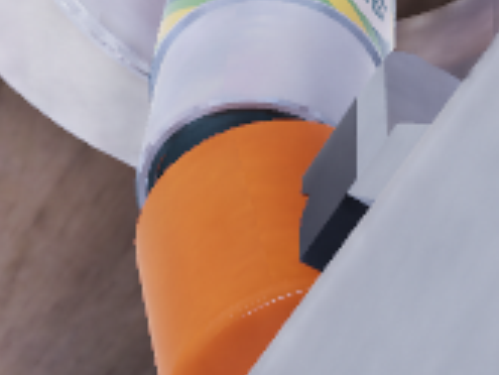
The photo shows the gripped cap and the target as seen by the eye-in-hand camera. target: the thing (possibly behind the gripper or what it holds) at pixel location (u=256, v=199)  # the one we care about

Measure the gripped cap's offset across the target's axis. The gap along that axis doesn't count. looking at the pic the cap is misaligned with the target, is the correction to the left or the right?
to the left
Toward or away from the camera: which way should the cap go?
Away from the camera
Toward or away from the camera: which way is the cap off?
Toward the camera
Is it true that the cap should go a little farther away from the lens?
Yes
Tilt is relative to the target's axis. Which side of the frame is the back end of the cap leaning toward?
Right
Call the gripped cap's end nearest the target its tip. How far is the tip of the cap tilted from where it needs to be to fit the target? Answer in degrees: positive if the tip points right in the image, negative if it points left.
-14°
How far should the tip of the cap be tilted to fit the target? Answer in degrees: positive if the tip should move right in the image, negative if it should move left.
+14°
